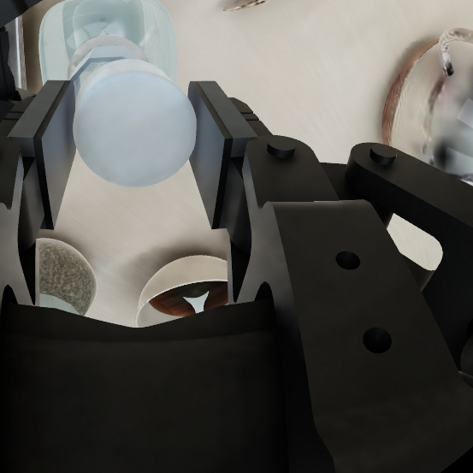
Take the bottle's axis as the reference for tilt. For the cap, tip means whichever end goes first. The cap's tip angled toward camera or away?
away

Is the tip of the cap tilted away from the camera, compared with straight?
Yes

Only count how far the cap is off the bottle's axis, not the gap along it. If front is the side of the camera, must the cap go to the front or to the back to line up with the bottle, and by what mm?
To the front, 1.7 mm.

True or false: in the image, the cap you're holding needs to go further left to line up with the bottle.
True
